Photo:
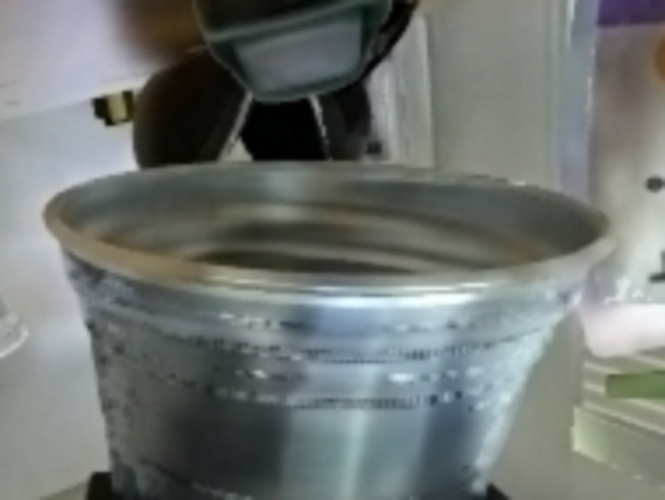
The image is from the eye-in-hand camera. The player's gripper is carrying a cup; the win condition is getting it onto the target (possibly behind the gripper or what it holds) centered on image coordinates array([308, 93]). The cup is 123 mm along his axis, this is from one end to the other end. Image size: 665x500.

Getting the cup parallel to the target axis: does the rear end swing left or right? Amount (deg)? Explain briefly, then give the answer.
Leading end at x=311, y=197
50 mm back along its center line: x=290, y=436
If it were straight, that would be at x=345, y=438
The difference has a component of 53.9 px left
At about 4.83 px/mm, that's 53.9 / 4.83 = 11.2 mm
Its rear end leans asin(11.2 / 50) = 13° that way, so its leading end points right
Final answer: Right, 13 degrees

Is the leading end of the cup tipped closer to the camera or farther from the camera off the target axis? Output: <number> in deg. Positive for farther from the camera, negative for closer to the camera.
-2
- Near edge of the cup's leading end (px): x=316, y=276
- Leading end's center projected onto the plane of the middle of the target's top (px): x=297, y=95
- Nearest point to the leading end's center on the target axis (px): x=322, y=197
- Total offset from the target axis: 2.9 mm
